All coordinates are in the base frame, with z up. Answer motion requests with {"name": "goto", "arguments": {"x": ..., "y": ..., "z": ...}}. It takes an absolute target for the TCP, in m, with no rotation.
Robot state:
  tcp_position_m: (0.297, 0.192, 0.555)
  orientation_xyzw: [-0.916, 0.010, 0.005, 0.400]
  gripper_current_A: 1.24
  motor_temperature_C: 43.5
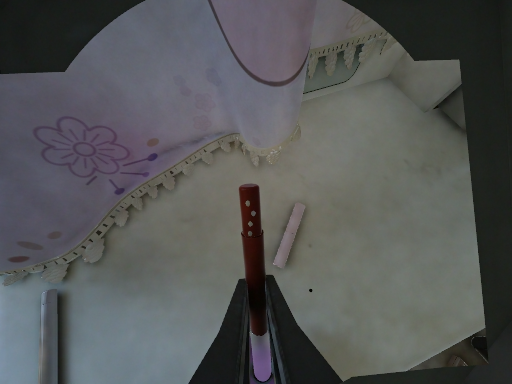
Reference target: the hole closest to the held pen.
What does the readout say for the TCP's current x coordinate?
0.297 m
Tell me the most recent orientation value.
[-0.916, 0.010, 0.005, 0.400]
